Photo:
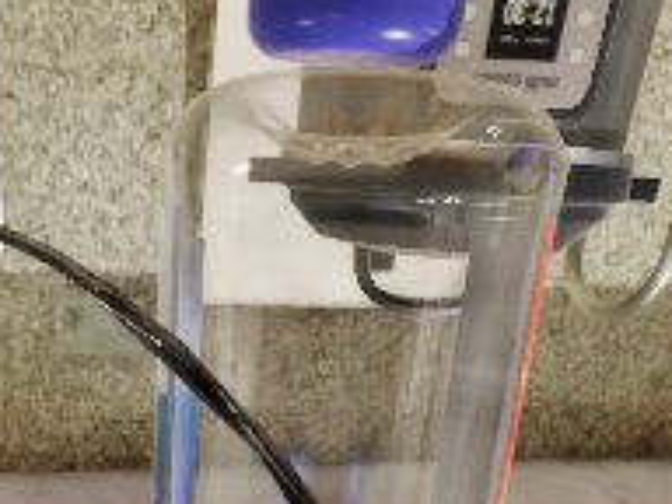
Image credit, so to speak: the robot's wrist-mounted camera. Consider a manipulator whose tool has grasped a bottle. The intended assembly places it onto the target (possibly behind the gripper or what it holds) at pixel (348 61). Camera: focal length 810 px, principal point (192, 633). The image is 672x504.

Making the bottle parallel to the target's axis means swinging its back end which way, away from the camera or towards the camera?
away
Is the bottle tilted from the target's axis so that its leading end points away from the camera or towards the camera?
away
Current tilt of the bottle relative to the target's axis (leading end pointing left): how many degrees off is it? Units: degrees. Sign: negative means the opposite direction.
1.4
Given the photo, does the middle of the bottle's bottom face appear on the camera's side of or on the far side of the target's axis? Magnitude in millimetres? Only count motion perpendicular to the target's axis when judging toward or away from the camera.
Hard to tell from this view: somewhere between 2 mm to the far side and 21 mm to the far side. A closer look or another angle would help.
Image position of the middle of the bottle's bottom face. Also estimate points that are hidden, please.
(358, 107)
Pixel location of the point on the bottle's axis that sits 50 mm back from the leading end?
(325, 422)
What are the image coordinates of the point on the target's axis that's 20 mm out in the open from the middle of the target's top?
(330, 214)
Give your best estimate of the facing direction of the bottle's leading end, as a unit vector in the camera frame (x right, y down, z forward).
[0.05, -0.94, -0.35]
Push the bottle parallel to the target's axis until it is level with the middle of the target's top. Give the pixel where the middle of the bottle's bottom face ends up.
(363, 70)
